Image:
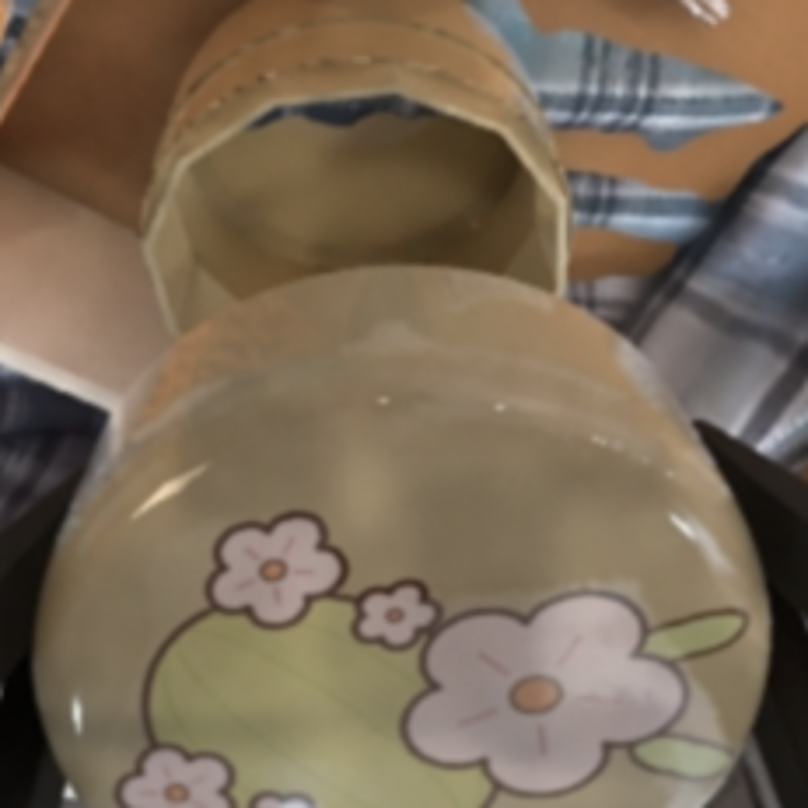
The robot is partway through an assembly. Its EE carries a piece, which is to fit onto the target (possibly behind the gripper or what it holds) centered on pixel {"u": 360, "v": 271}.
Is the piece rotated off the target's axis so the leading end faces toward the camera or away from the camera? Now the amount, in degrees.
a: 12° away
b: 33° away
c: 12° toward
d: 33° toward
a

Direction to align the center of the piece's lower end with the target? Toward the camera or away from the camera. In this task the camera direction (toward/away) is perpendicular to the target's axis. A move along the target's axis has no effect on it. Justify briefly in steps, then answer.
Leading end at [397, 543], target at [360, 271]
Gap along the axis ≈ 41.0 mm
Pushed straight on, it lands at [381, 295]
Its miss has a component of 25.4 px away from the camera
Scale that way ≈ 4.6 px/mm
Offset = 25.4 / 4.6 = 5.5 mm
Answer: toward

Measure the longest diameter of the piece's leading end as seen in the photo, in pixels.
629 px

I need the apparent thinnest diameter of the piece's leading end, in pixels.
497 px

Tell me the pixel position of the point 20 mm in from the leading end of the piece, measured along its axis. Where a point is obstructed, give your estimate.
[409, 721]

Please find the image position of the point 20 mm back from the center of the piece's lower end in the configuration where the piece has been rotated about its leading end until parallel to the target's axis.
[411, 747]

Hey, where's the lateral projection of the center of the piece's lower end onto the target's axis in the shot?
[369, 516]
